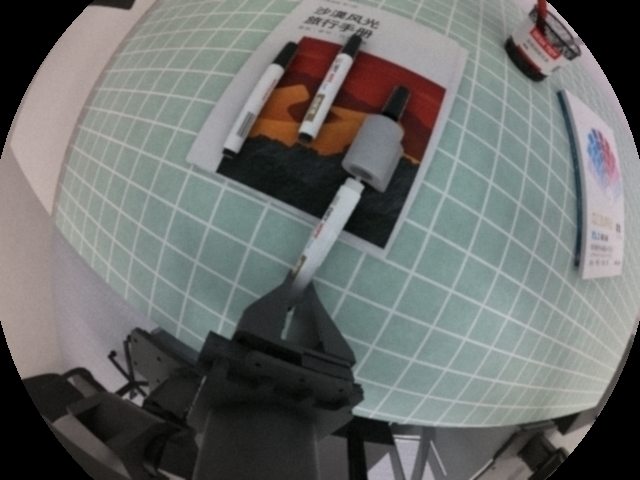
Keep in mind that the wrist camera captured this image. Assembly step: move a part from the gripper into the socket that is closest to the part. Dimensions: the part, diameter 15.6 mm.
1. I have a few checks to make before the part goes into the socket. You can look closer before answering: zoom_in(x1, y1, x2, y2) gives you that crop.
zoom_in(290, 150, 390, 250)
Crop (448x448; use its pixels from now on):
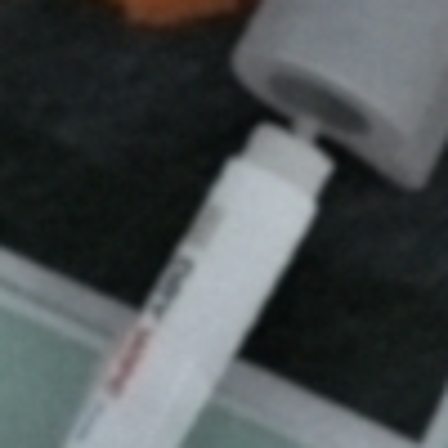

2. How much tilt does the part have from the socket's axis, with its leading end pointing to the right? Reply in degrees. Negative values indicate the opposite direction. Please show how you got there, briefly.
Leading end at [312, 116]
50 mm back along its center line: [160, 380]
If it were straight, that would be at [174, 388]
The difference has a component of 16.1 px to the left
At about 6.22 px/mm, that's 16.1 / 6.22 = 2.6 mm
Its rear end leans asin(2.6 / 50) = 3° that way, so its leading end points to the right
Answer: 3

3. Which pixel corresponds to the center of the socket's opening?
[318, 104]

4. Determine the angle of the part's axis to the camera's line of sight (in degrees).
76

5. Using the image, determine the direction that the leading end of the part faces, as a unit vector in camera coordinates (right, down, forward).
[0.50, -0.86, -0.09]

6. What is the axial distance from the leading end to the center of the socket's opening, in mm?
2.0

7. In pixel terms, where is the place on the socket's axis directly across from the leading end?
[313, 115]

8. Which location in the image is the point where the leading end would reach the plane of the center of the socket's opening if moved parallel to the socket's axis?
[318, 105]

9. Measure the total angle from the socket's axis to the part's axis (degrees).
3
